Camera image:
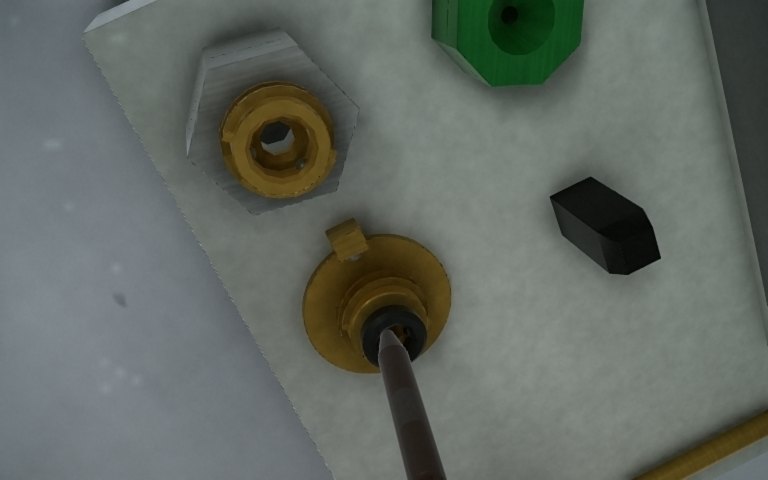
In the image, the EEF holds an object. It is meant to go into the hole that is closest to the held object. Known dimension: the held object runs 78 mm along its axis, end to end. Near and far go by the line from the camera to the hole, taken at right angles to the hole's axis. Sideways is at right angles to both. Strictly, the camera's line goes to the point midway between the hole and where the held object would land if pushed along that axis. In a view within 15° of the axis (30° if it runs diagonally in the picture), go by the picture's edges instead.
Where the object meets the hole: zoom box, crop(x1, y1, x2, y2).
crop(300, 250, 450, 400)
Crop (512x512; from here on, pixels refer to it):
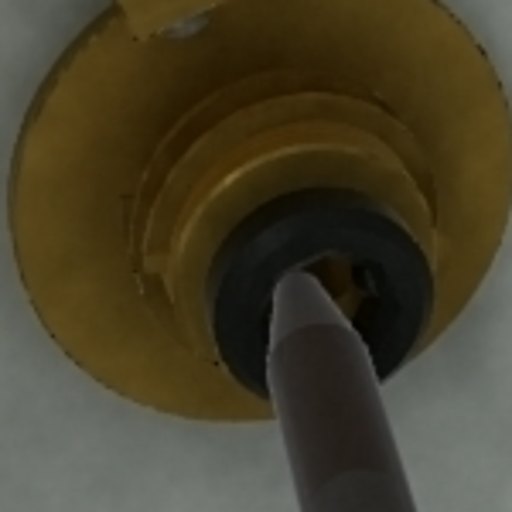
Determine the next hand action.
Swing the object's rear end 6° right, pivoting on its leading end. Shift the object 1.2 mm right and 5.2 mm farther from the camera. Then slide it straight in.
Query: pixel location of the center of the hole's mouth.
(328, 316)
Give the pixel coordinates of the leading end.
(296, 288)
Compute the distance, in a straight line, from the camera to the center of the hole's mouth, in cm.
21.2 cm
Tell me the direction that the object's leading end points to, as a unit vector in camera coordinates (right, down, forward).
[-0.14, -0.42, 0.90]
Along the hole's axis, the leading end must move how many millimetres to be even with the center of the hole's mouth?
2.6 mm
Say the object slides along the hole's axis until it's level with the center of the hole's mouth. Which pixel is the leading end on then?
(288, 273)
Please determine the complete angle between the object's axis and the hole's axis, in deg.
6°
